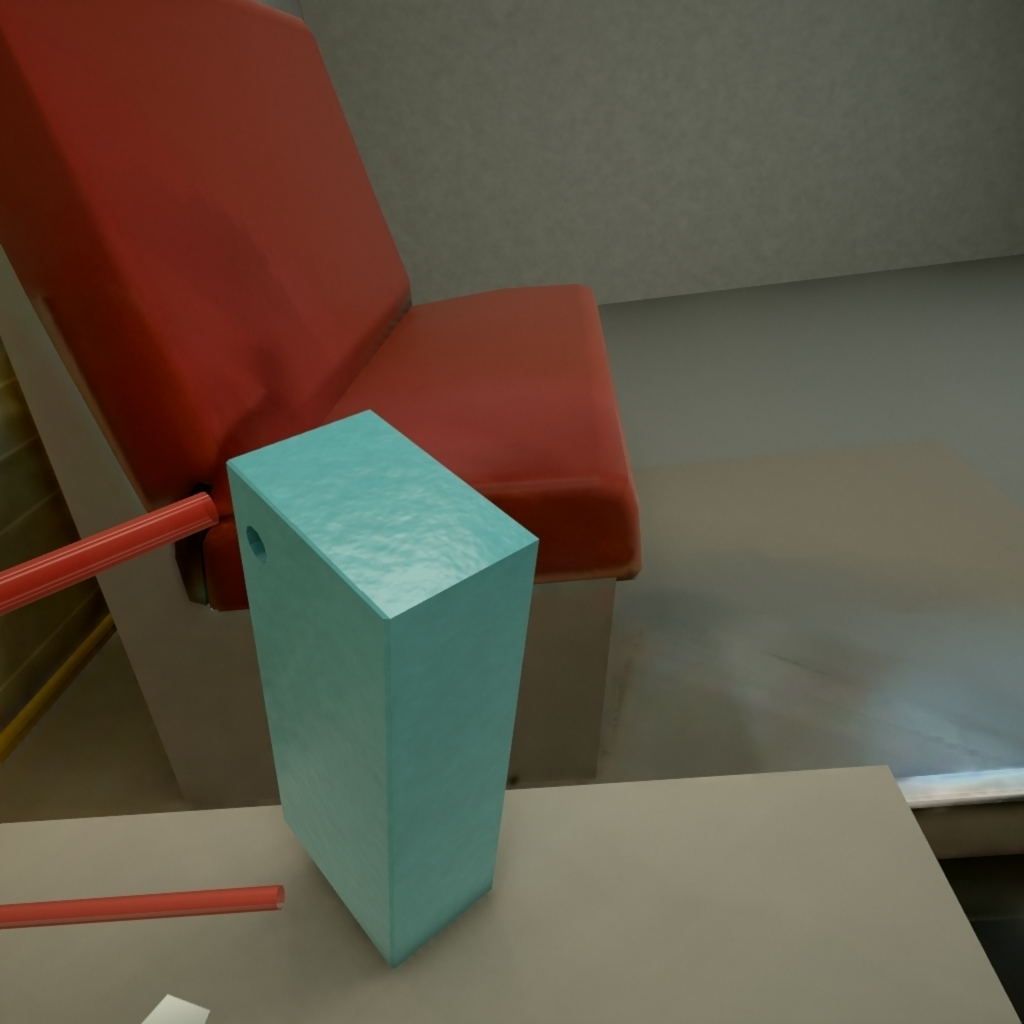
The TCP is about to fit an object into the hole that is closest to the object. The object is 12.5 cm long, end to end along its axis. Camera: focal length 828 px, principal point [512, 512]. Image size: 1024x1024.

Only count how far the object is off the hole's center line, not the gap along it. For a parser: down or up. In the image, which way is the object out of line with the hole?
up
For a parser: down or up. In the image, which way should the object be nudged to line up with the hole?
down
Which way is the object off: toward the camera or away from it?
Toward the camera, 5 mm.
